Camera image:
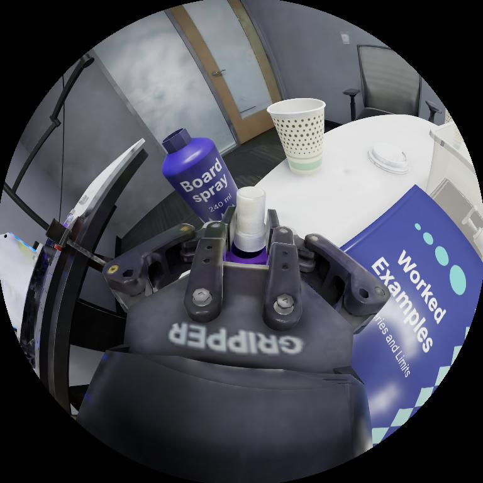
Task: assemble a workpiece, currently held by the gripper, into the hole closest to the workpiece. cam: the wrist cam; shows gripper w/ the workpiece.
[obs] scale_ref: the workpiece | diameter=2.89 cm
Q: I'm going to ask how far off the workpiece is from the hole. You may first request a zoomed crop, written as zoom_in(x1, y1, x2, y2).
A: zoom_in(200, 160, 320, 280)
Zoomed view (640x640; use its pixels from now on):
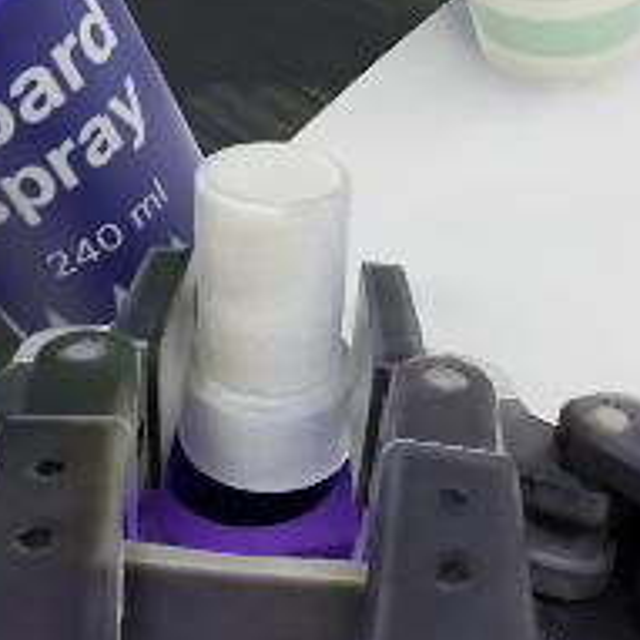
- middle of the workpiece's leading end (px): (266,431)
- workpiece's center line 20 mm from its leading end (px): (270,333)
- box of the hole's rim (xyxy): [158, 391, 341, 527]
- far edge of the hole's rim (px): (251,390)
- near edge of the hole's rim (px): (247,528)
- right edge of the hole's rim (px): (341,456)
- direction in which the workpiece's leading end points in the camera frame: [0.00, 0.74, 0.67]
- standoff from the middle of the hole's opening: 2.6 mm
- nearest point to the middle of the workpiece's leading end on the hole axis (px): (249,444)
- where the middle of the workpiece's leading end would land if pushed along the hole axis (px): (265,442)

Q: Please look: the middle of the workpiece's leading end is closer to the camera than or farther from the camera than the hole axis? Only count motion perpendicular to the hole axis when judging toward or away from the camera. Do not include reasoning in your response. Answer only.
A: farther

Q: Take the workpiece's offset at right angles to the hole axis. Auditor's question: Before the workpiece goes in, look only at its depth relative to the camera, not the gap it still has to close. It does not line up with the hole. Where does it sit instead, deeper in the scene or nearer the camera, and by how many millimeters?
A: Deeper in the scene, 2.8 mm

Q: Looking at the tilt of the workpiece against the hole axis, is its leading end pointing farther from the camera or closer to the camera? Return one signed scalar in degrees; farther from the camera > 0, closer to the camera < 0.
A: -5

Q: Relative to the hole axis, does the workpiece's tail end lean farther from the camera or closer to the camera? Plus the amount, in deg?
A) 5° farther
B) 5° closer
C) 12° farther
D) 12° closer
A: A
